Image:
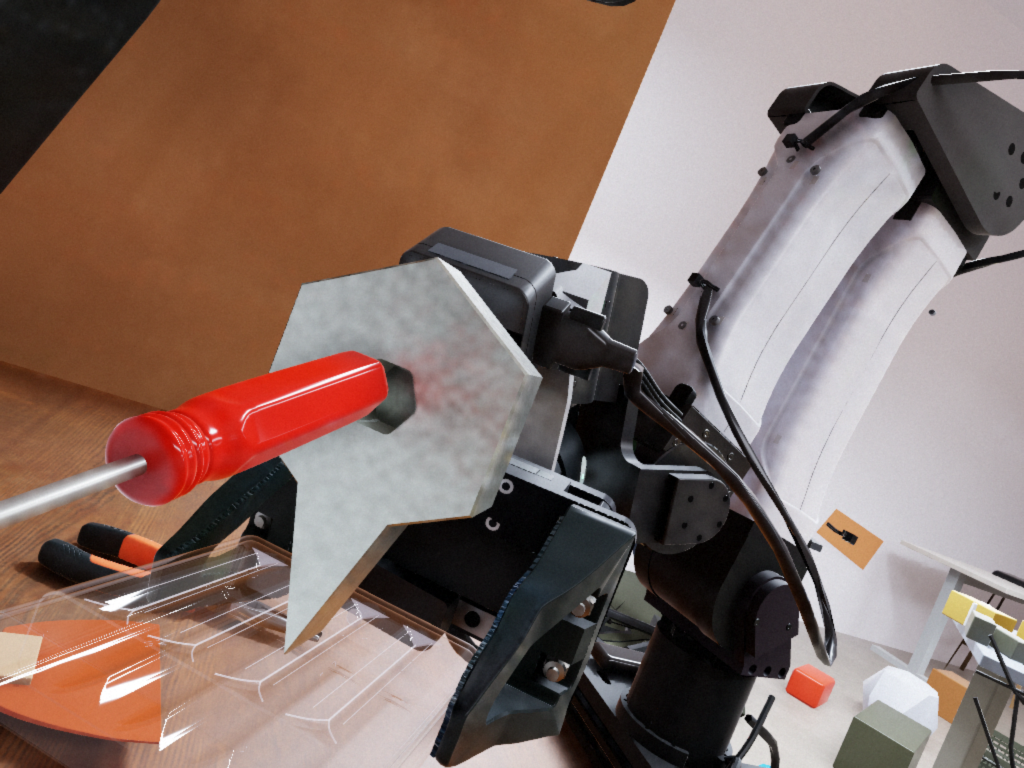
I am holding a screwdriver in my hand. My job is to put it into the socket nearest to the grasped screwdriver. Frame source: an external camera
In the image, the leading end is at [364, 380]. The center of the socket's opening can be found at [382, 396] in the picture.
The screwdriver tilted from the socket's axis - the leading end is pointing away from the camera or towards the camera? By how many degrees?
Towards, 3°
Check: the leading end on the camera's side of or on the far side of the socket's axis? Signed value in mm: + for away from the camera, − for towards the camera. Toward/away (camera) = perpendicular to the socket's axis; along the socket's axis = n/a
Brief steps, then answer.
Leading end at [364, 380], socket at [382, 396]
Gap along the axis ≈ 10.3 mm
Pushed straight in, it lands at [387, 382]
Its miss has a component of 3.5 px towards the camera
Scale that way ≈ 4.87 px/mm
Offset = 3.5 / 4.87 = 0.7 mm
=> -0.7
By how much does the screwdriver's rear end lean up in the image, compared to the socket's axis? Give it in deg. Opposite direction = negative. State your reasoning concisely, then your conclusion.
Leading end at [364, 380]
50 mm back along its center line: [155, 457]
If it were straight, that would be at [175, 364]
The difference has a component of 95.3 px down in the image
At about 9.0 px/mm, that's 95.3 / 9.0 = 10.6 mm
Its rear end leans asin(10.6 / 50) = 12° that way, so its leading end points up in the image
=> -12
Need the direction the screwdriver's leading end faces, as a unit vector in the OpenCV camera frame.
[0.28, -0.18, 0.94]
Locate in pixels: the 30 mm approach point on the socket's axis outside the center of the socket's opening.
[304, 393]
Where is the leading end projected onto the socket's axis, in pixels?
[360, 395]
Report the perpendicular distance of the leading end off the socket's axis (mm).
2.8 mm
